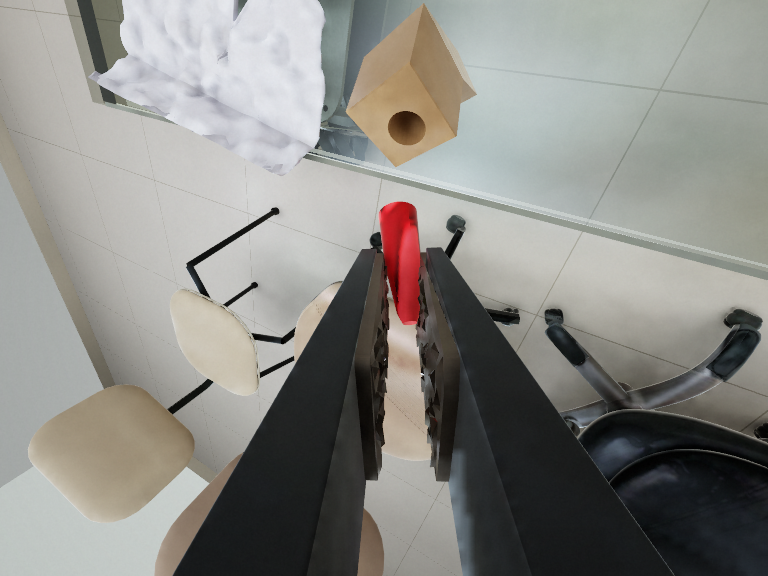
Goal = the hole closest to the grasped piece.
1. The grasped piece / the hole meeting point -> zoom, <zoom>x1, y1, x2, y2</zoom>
<zoom>210, 40, 590, 420</zoom>
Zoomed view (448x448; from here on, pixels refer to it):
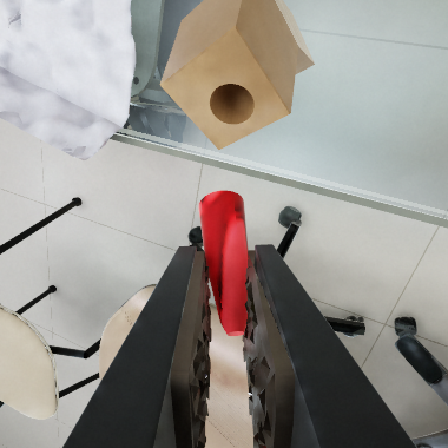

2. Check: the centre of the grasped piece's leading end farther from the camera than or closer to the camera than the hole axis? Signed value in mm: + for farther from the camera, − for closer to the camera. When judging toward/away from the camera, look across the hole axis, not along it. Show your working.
Leading end at (221, 205), hole at (231, 105)
Gap along the axis ≈ 32.6 mm
Pushed straight in, it lands at (239, 110)
Its miss has a component of 3.3 px farther from the camera
Scale that way ≈ 3.21 px/mm
Offset = 3.3 / 3.21 = 1.0 mm
Answer: 1.0

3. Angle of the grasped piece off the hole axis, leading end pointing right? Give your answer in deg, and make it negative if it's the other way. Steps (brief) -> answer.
Leading end at (221, 205)
30 mm back along its center line: (234, 323)
If it were straight, that would be at (198, 322)
The difference has a component of 35.3 px right
At about 4.82 px/mm, that's 35.3 / 4.82 = 7.3 mm
Its back end leans asin(7.3 / 30) = 14° that way, so its leading end points left
Answer: -14

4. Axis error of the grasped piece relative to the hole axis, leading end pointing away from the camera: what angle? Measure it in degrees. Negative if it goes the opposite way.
3

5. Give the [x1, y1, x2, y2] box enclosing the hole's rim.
[209, 83, 254, 124]

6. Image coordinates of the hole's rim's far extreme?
(228, 123)

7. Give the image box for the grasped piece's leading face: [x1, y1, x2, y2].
[198, 190, 244, 219]

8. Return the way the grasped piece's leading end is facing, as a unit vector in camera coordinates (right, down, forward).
[-0.07, -0.91, 0.40]

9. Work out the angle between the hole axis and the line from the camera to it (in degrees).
39
